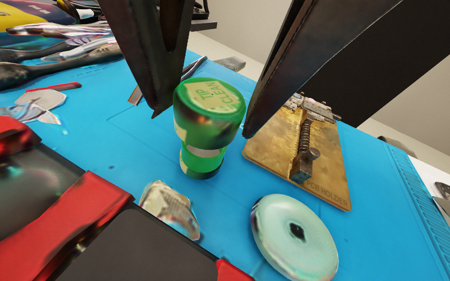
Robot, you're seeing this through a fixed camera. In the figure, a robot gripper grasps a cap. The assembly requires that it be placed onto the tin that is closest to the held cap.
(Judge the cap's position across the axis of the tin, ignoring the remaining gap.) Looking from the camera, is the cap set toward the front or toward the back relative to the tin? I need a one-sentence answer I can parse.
It is set toward the front.
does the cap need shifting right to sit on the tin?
yes
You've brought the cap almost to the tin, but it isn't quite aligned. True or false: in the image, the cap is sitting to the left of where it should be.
True
